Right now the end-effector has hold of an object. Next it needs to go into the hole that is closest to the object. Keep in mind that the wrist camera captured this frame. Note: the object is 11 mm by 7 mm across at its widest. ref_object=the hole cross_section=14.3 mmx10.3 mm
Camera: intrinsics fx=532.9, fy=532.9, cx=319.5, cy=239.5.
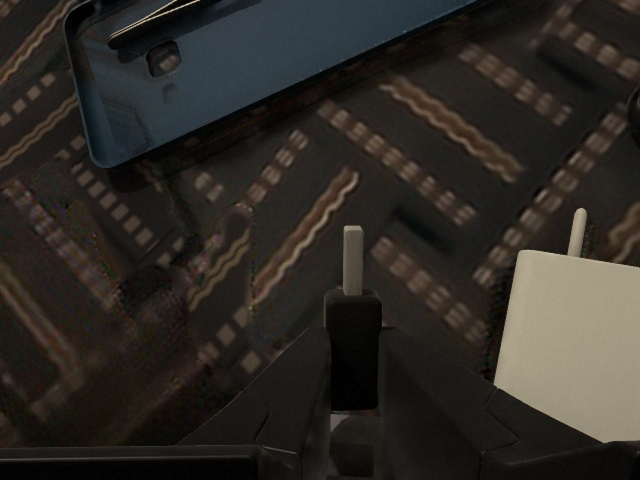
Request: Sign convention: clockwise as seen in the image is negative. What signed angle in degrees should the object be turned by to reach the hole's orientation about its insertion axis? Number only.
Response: -8
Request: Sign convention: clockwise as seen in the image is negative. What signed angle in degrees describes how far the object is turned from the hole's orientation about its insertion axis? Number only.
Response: 8
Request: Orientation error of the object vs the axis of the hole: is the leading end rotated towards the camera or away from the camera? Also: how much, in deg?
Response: 1° away
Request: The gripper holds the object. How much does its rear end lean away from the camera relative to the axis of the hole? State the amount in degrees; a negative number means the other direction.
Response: -1
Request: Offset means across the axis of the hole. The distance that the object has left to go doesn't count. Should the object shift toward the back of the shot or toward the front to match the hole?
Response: Toward the front
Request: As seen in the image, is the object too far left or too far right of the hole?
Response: Too far right
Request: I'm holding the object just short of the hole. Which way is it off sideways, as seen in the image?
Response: Right.
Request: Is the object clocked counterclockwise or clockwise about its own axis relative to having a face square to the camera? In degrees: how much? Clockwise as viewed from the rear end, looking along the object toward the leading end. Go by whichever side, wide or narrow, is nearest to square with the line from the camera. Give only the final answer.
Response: 7° counterclockwise
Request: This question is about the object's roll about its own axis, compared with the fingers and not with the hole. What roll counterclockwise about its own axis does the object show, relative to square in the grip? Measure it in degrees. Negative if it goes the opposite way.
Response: 2
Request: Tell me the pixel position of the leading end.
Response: [350, 403]
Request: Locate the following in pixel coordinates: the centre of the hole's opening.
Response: [337, 458]
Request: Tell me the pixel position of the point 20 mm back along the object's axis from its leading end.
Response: [352, 312]
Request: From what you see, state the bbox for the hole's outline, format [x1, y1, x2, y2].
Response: [297, 440, 375, 478]
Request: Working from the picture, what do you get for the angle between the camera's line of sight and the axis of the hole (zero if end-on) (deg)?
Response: 55
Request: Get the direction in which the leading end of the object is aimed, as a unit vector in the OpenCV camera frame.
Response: [0.00, 0.97, 0.23]
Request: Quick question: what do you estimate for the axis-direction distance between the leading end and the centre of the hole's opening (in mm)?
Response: 6.2
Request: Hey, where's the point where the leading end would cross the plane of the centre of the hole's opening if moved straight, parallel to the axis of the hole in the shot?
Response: [350, 430]
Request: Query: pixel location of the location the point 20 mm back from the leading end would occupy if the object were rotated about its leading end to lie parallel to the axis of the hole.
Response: [353, 311]
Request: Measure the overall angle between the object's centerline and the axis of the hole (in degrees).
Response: 1
